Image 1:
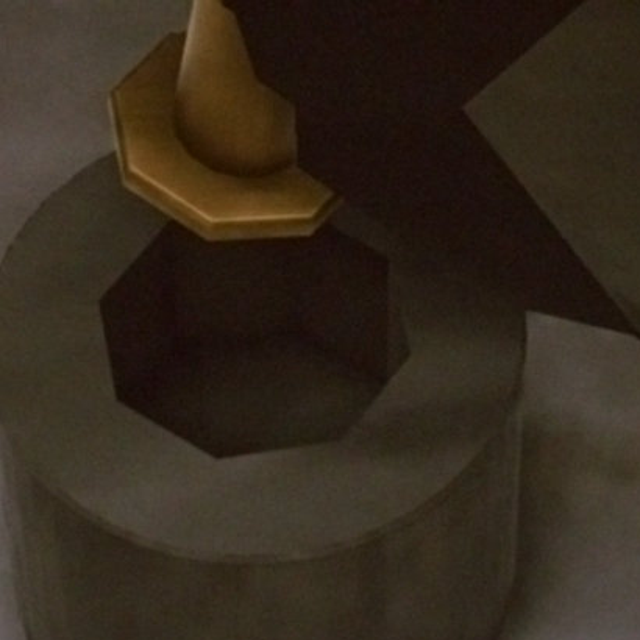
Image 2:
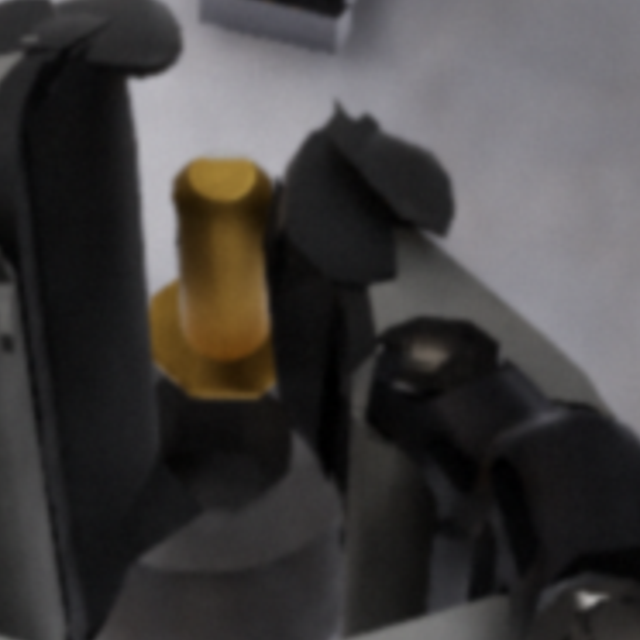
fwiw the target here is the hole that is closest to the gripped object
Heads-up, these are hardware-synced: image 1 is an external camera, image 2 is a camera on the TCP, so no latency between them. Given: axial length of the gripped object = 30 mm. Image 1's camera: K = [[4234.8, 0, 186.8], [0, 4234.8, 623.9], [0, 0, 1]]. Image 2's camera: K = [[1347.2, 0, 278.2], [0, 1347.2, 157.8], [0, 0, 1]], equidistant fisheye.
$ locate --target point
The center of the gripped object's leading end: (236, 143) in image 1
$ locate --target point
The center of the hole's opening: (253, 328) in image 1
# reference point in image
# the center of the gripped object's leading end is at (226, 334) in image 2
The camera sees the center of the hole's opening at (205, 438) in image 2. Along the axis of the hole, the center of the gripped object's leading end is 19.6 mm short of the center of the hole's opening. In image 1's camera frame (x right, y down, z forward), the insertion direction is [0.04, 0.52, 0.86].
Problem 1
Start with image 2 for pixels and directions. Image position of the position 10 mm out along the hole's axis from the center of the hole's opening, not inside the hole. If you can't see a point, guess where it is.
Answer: (204, 388)

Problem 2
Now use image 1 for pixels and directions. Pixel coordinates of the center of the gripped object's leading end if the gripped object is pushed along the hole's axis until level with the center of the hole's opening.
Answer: (244, 301)

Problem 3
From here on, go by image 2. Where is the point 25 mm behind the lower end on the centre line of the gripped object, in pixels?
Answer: (222, 202)

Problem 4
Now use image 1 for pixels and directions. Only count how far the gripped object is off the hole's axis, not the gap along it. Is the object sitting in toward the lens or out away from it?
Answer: out

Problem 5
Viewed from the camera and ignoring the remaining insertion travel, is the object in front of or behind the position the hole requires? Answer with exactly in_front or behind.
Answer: behind

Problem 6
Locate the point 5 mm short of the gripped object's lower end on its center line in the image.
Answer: (246, 99)

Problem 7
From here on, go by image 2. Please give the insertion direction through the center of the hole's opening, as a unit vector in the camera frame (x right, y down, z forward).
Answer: [-0.03, 0.76, 0.65]

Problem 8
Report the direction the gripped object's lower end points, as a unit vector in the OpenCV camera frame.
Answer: [-0.02, 0.64, 0.77]

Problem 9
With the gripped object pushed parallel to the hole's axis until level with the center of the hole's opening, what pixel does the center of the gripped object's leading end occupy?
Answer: (225, 436)

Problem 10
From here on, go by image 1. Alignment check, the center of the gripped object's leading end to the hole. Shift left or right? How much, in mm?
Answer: Right, 0.6 mm

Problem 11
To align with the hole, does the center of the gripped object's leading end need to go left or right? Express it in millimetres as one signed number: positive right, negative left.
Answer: 0.6

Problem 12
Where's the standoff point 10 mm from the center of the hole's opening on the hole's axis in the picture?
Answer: (250, 249)

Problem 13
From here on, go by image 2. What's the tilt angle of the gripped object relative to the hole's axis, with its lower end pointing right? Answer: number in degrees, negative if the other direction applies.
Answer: 1.1

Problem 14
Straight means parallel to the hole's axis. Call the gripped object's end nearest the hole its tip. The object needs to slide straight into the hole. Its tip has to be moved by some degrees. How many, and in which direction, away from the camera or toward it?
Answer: 9.6 degrees, toward the camera.
